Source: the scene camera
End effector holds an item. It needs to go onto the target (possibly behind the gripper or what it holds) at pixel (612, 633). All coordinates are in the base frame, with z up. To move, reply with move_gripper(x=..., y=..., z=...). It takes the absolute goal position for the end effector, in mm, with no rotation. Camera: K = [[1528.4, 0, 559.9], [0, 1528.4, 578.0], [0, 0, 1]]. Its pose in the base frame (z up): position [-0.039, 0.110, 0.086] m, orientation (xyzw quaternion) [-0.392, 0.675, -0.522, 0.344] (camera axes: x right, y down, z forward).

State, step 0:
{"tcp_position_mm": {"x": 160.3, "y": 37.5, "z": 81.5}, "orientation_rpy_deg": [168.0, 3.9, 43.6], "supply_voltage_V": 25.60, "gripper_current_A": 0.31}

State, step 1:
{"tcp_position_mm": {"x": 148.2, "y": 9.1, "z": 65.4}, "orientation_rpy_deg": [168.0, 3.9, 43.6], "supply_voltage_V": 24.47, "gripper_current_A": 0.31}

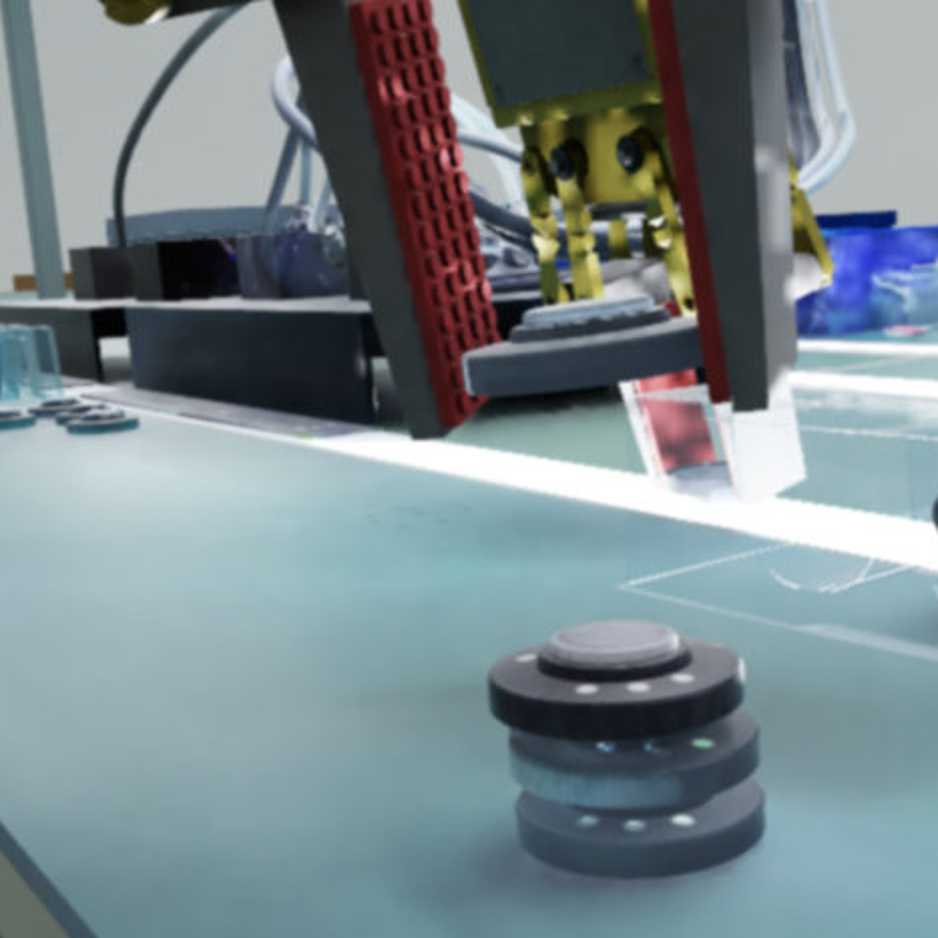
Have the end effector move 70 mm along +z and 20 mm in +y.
move_gripper(x=148.2, y=29.1, z=135.4)
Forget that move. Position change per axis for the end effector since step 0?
{"x": -12.1, "y": -28.4, "z": -16.1}
